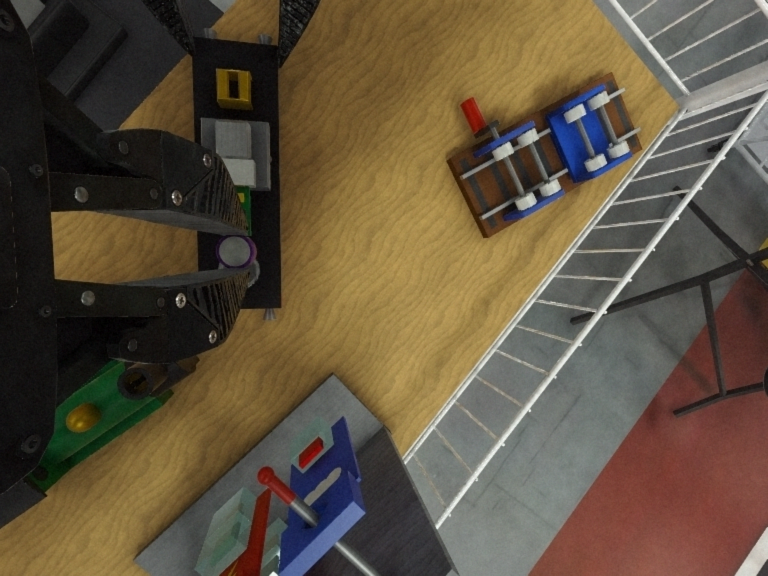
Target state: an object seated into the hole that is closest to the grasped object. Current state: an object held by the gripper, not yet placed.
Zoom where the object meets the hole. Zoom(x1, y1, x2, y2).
zoom(170, 180, 300, 310)
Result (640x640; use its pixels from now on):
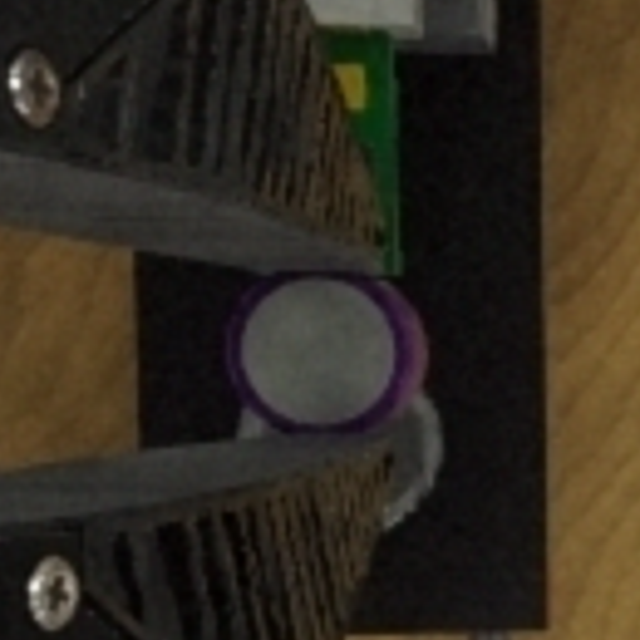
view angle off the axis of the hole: 9°

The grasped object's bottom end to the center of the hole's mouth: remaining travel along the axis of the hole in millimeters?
Unclear from nearly end-on: roughly 8 to 34 mm. A side view would settle it.
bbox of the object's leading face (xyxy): [249, 266, 427, 438]
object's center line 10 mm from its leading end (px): (319, 351)
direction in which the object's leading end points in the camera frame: [-0.16, -0.08, 0.98]
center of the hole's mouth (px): (338, 444)
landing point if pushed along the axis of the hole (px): (379, 356)
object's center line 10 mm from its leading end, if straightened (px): (323, 351)

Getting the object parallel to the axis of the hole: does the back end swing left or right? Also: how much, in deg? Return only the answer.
2° right
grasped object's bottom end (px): (339, 353)

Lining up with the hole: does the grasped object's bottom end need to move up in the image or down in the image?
down

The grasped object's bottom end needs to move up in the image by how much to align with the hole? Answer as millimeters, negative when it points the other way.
-11

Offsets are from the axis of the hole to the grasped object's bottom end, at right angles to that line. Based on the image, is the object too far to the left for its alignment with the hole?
No

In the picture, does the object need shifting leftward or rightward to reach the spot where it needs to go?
It needs shifting leftward.

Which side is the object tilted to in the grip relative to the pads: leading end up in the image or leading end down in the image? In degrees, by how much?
0°
